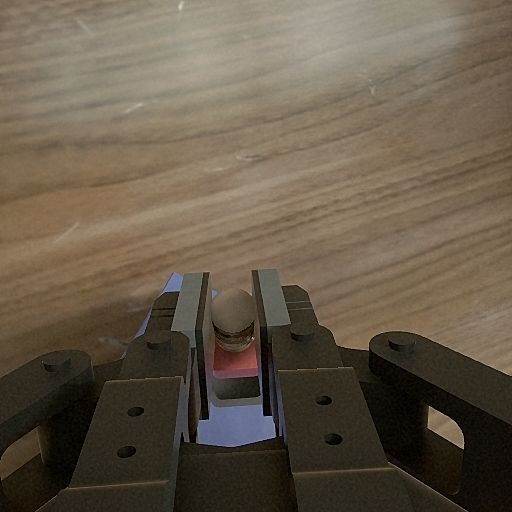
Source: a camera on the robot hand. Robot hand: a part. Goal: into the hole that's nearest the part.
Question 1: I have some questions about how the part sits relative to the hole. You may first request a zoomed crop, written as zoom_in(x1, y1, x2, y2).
zoom_in(170, 280, 310, 420)
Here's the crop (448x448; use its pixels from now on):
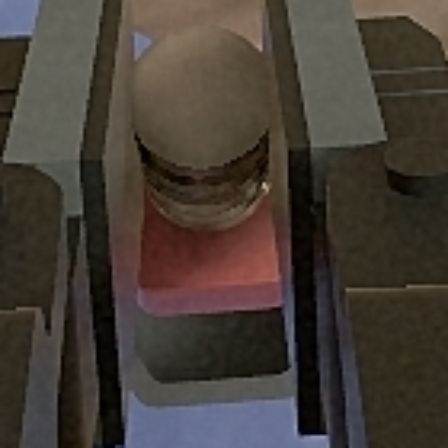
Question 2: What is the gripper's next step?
Move the part 1.9 mm down in the image. Then guide it straight in.
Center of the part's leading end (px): (209, 201)
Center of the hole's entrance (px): (214, 268)
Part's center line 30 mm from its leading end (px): (201, 105)
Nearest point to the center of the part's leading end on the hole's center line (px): (208, 220)
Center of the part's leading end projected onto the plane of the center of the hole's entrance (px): (215, 250)
